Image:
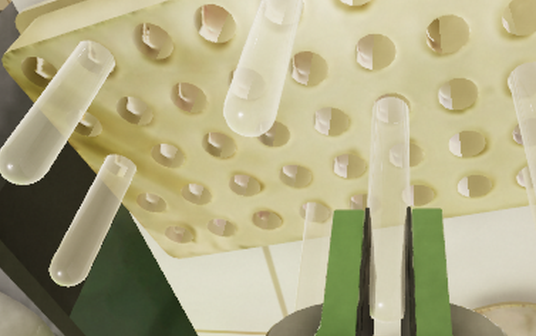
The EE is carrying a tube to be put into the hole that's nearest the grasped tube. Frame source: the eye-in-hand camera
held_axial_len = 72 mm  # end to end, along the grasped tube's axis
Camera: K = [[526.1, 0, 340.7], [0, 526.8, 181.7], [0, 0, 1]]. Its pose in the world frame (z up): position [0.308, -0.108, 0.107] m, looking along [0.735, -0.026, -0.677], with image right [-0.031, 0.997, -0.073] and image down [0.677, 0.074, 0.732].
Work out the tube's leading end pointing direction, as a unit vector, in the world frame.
[-0.01, 0.00, -1.00]
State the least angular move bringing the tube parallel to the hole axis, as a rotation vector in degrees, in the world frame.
[0, 0, 0]
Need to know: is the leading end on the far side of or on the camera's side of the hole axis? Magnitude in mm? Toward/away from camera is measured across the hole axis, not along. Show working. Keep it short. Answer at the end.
Leading end at (390, 110), hole at (391, 108)
Gap along the axis ≈ 3.4 mm
Pushed straight in, it lands at (390, 103)
Its miss has a component of 4.8 px towards the camera
Scale that way ≈ 2.47 px/mm
Offset = 4.8 / 2.47 = 1.9 mm
=> camera's side, 1.9 mm
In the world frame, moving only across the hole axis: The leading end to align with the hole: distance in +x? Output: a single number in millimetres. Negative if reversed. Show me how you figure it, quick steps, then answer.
Move right ≈ 0.4 mm, along [-0.09, 1.00, 0.00]
Move away from the camera ≈ 1.9 mm, along [1.00, 0.09, 0.00]
x: 0.4 × -0.09 + 1.9 × 1.0 = 1.9 mm
=> 1.9
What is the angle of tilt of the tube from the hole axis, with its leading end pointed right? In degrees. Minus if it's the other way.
0
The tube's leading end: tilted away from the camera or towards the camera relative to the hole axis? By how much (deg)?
0°
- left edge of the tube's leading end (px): (372, 110)
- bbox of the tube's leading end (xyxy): [372, 95, 408, 124]
